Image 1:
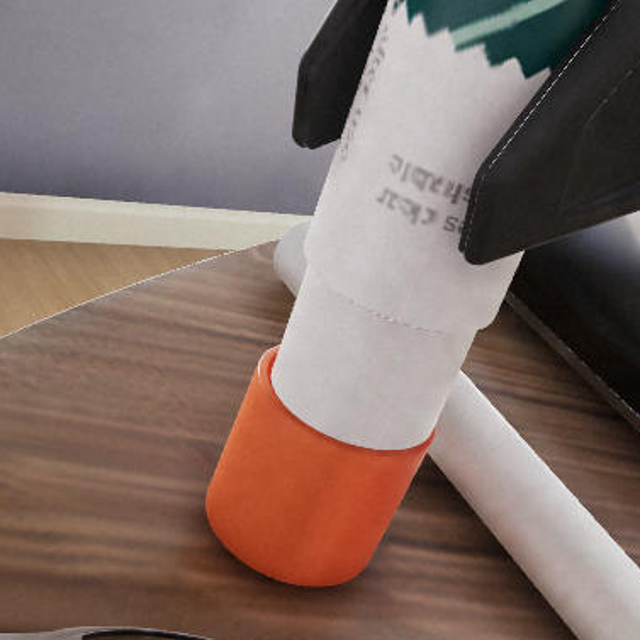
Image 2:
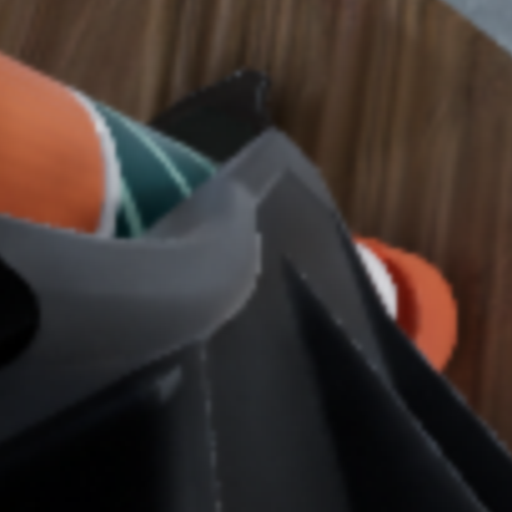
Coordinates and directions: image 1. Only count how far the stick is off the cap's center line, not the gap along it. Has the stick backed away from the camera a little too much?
No
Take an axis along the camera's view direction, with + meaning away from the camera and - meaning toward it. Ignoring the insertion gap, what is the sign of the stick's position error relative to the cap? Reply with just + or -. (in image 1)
-
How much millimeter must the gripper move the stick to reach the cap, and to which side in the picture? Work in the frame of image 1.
1 mm to the left
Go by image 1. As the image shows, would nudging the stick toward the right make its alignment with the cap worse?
Yes
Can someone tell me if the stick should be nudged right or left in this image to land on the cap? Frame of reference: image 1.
It should be nudged left.
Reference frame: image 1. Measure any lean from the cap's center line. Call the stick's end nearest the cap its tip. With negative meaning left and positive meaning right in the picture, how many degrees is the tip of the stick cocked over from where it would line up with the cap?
3°
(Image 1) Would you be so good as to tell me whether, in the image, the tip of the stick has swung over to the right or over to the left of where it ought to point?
It has swung 3° over to the right.
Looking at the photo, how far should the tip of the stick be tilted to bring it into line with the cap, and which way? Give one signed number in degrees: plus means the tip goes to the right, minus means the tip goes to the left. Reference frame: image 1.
-3°
